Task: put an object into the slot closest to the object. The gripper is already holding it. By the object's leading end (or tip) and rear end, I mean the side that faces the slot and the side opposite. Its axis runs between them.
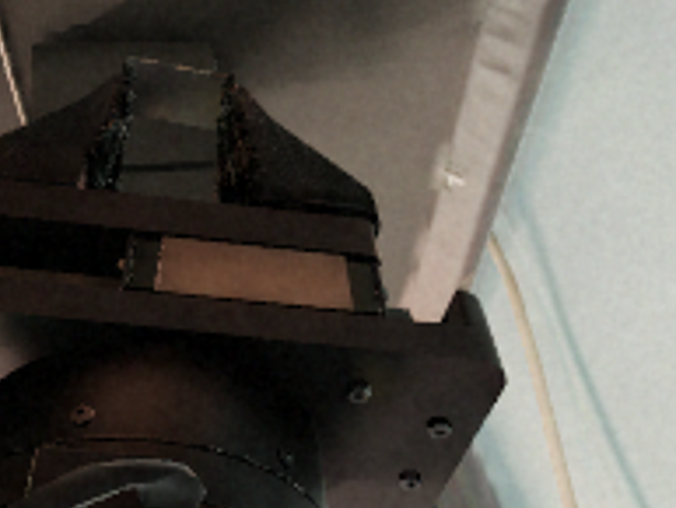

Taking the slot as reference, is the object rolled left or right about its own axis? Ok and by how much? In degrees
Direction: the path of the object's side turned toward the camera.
left, 19 degrees
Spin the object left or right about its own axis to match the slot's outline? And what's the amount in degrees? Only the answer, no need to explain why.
right, 19 degrees
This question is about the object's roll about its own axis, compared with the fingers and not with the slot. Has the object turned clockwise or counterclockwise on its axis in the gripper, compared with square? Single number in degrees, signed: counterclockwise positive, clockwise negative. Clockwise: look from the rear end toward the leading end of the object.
-7
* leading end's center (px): (173, 121)
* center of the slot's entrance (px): (168, 167)
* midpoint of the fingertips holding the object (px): (177, 93)
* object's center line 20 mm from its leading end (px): (180, 65)
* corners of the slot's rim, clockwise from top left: (115, 165), (219, 160), (221, 168), (116, 174)
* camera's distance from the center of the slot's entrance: 22.4 cm
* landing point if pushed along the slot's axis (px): (167, 167)
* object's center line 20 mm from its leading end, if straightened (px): (180, 66)
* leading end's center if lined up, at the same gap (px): (174, 120)
